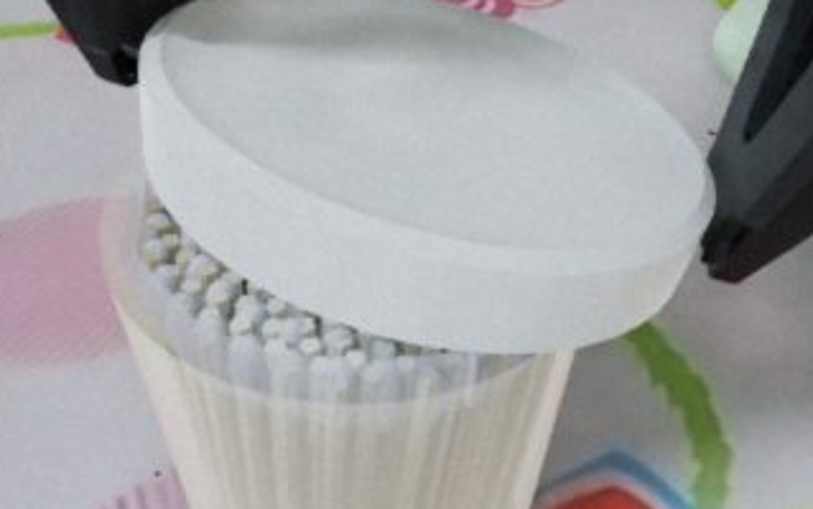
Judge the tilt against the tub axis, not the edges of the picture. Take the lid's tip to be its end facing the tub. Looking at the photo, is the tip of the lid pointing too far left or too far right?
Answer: It's pointing too far left.
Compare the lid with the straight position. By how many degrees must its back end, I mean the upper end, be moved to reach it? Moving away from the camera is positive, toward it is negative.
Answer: -5°
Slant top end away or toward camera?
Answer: toward
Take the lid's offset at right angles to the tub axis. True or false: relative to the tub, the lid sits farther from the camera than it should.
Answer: False
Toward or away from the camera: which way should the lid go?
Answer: Away from the camera
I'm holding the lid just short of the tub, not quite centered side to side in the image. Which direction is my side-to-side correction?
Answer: Leftward.
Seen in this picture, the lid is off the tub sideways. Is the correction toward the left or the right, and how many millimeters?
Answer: Toward the left, 7.1 mm
